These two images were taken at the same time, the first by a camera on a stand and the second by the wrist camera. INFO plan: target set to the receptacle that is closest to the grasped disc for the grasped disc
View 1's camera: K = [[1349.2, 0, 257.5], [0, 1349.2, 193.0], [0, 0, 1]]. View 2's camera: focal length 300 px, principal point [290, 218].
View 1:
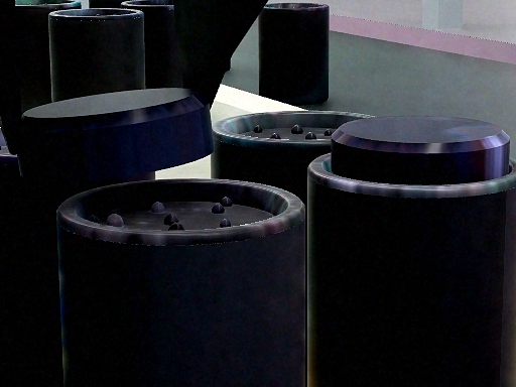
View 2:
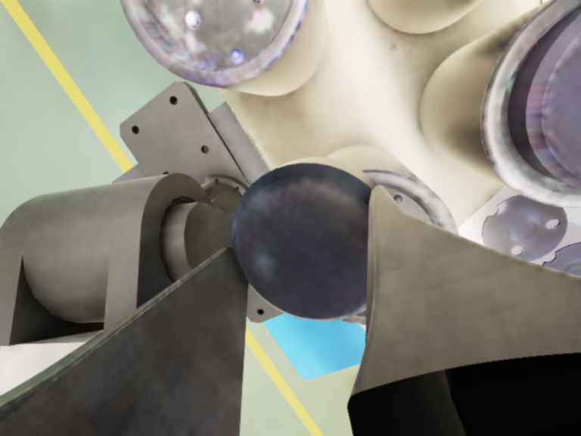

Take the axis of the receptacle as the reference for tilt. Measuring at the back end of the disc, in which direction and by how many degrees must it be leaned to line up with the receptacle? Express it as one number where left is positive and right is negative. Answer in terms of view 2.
-6°
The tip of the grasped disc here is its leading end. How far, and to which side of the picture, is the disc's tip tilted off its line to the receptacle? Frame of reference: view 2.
6° to the right
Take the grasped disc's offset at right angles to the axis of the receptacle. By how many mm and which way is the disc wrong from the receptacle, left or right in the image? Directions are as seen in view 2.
20.1 mm left
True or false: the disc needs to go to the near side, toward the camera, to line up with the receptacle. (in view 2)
False
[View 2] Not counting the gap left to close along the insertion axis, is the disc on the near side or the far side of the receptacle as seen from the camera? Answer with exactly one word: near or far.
near
